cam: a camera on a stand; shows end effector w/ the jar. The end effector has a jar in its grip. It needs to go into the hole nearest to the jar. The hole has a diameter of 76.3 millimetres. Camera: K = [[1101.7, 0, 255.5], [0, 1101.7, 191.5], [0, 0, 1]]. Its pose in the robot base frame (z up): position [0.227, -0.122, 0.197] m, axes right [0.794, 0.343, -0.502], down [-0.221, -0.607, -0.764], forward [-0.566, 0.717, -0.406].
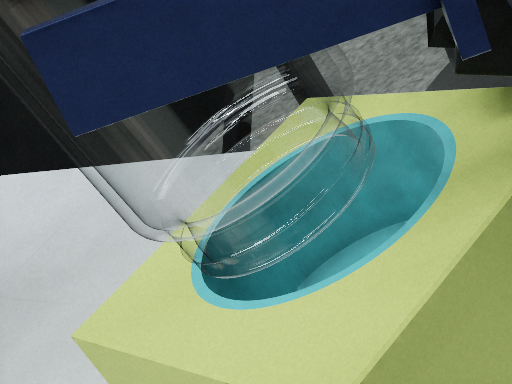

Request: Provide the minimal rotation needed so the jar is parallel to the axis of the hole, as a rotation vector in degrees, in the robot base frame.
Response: [-2, 5, 0]
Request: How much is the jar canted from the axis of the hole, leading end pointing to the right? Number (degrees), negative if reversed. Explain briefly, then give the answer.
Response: Leading end at [285, 202]
30 mm back along its center line: [223, 123]
If it were straight, that would be at [231, 118]
The difference has a component of 9.4 px to the left
At about 3.69 px/mm, that's 9.4 / 3.69 = 2.5 mm
Its back end leans asin(2.5 / 30) = 5° that way, so its leading end points to the right
Answer: 5
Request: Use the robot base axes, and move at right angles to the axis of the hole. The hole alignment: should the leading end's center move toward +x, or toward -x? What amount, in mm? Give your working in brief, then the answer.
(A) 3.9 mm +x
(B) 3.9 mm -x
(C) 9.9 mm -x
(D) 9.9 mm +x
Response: Move to the right ≈ 7.4 mm, along [0.80, 0.59, 0.00]
Move away from the viewer ≈ -6.8 mm, along [-0.59, 0.80, 0.00]
x: 7.4 × 0.8 + -6.8 × -0.59 = 9.9 mm
Answer: D
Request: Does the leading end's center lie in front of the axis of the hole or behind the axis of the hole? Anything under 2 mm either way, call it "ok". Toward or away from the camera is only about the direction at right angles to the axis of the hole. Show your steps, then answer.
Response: Leading end at [285, 202], hole at [318, 204]
Gap along the axis ≈ 2.8 mm
Pushed straight in, it lands at [290, 210]
Its miss has a component of 10.6 px away from the viewer
Scale that way ≈ 1.56 px/mm
Offset = 10.6 / 1.56 = 6.8 mm
Answer: behind
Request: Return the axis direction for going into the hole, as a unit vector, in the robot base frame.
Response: [0.00, 0.00, -1.00]
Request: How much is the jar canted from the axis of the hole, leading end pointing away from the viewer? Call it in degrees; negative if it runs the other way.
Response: -1
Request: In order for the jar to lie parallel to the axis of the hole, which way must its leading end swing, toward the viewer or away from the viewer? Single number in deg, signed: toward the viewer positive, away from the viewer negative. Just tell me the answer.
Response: -1
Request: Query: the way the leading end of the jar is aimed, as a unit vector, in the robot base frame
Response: [0.08, 0.03, -1.00]
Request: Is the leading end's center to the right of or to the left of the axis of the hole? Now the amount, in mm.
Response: left, 7.4 mm
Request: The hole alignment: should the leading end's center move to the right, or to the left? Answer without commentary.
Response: right
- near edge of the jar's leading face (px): [310, 244]
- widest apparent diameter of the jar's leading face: 216 px
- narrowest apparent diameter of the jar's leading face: 88 px
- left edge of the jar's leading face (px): [200, 267]
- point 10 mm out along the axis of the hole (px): [300, 177]
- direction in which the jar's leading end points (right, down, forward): [0.58, 0.72, 0.38]
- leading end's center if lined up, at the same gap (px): [313, 197]
